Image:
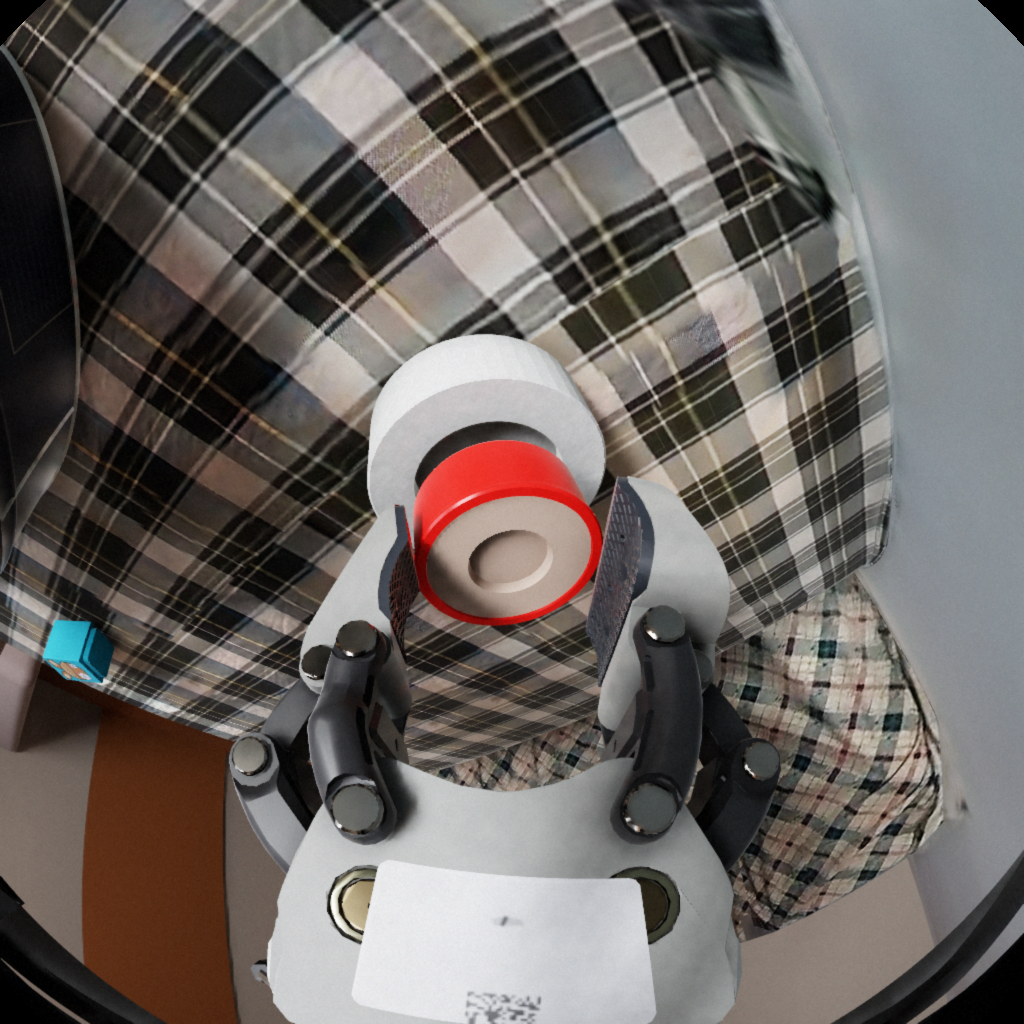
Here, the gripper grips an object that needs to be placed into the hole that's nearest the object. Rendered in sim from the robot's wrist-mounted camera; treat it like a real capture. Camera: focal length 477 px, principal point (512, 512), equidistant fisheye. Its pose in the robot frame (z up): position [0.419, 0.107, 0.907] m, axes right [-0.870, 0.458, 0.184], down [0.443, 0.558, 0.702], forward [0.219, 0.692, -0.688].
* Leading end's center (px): (496, 510)
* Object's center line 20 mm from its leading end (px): (508, 554)
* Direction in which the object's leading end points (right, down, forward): [-0.19, -0.61, 0.77]
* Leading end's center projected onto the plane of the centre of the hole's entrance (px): (487, 471)
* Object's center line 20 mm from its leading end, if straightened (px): (508, 560)

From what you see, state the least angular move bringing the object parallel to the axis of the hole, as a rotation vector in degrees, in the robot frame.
[-6, 4, 0]

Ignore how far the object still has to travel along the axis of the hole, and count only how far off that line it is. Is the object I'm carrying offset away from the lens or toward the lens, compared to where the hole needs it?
It's offset toward the lens.

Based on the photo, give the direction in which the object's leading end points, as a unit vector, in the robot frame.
[0.06, 0.11, -0.99]

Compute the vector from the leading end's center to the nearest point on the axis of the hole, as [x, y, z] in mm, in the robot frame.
[2.1, 5.5, 0.0]

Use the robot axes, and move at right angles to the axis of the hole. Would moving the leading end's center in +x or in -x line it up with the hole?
+x

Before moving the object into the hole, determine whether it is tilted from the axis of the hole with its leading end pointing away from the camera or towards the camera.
Away

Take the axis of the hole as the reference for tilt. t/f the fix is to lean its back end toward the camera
false
